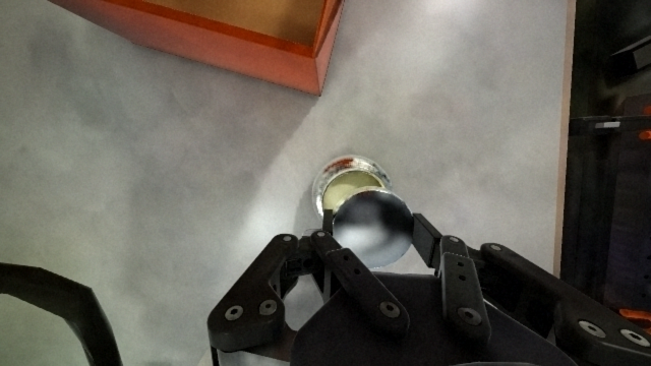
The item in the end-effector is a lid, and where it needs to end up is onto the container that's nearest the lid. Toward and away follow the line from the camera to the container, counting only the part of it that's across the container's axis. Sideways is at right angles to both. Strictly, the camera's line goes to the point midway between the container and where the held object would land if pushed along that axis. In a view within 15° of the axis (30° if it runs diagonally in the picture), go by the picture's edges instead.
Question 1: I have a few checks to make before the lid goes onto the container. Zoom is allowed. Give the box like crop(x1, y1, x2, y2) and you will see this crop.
crop(290, 150, 440, 300)
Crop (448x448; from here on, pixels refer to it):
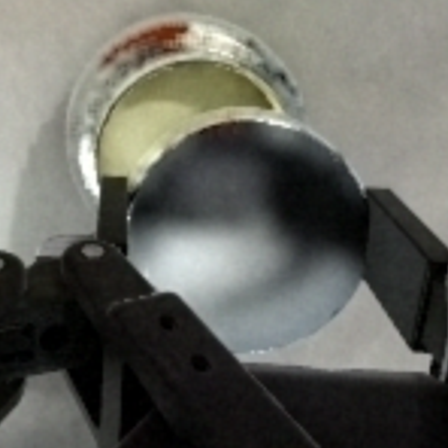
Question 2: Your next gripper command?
Shift the lid 2.5 mm to the left and 16.3 mm toward the viewer. Then push it straight on.
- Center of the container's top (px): [196, 161]
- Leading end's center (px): [237, 221]
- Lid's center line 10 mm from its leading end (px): [244, 236]
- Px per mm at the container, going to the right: 3.5
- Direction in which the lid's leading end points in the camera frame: [0.03, -0.18, 0.98]
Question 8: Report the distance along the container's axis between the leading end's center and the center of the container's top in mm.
Can't tell exactly from this far: about 0 to 15 mm. A closer look would help.
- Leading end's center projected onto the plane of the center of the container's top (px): [229, 206]
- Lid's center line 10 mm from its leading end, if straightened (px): [245, 235]
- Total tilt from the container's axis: 1°
